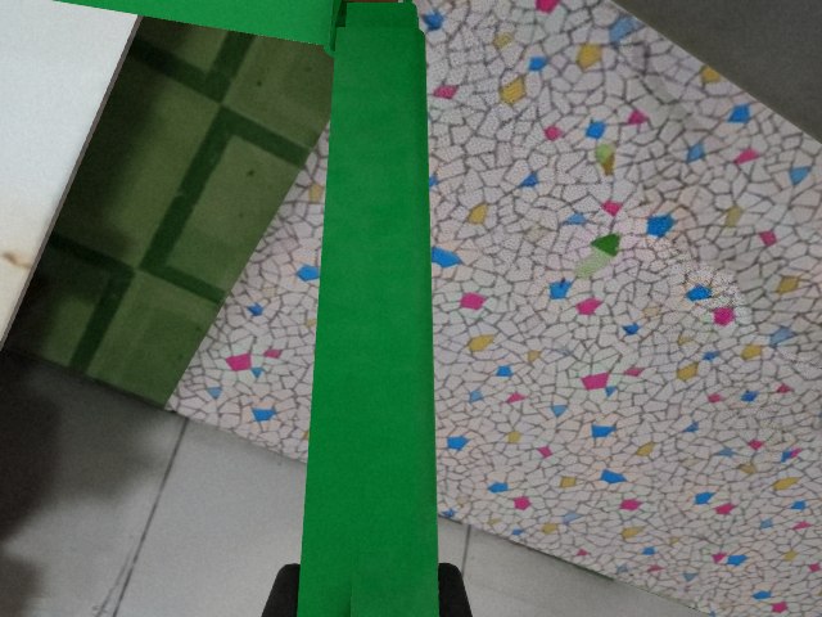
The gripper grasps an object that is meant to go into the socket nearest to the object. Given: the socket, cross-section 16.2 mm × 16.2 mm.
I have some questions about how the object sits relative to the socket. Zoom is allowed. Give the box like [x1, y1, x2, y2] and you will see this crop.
[240, 0, 510, 270]
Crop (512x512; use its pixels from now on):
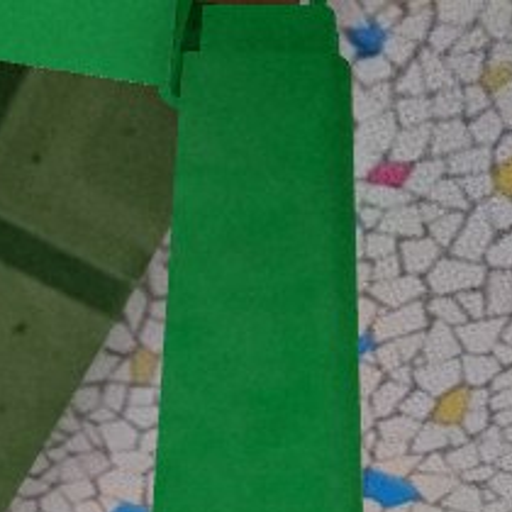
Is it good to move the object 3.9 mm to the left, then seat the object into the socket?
No. Swing the object's rear end 6° to the left and 13° nearer to the camera, pivoting on its leading end. Turn it 8° clockwise, as seen from its rear end. Then make that move, and slide it straight in.
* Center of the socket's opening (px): [240, 45]
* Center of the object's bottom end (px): [270, 59]
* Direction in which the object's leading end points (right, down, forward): [-0.01, -0.81, 0.58]
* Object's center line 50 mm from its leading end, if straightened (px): [236, 269]
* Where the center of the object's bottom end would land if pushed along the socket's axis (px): [272, 49]
